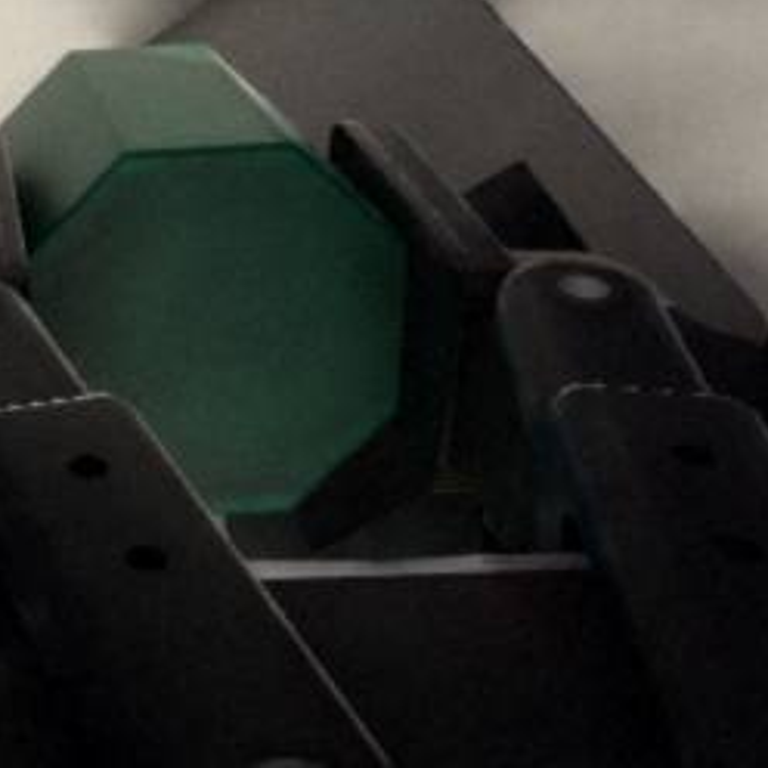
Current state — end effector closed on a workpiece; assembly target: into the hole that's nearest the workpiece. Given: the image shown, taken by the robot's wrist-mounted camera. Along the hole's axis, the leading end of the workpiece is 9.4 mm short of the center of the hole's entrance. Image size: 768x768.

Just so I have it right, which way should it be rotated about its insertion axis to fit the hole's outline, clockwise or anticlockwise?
Clockwise

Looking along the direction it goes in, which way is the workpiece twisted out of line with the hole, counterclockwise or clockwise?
It's twisted 8° counterclockwise out of line.

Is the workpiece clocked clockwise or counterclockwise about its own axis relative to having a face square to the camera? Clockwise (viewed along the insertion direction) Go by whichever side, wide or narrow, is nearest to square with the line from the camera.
clockwise

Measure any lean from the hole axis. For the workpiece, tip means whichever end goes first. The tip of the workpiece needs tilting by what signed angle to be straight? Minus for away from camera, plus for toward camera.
-5°

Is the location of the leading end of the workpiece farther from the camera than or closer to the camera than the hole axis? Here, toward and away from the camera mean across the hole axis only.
closer

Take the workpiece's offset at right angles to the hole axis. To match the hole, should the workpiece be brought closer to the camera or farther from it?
Farther

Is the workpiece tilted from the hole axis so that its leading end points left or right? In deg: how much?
right, 10°

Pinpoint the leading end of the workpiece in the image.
(295, 367)

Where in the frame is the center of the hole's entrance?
(425, 340)

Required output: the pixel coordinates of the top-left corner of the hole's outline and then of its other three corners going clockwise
(239, 327), (522, 156), (675, 358), (311, 556)

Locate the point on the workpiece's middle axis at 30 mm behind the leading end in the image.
(91, 191)

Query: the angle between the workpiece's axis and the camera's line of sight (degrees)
62°

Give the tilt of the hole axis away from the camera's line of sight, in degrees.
54°
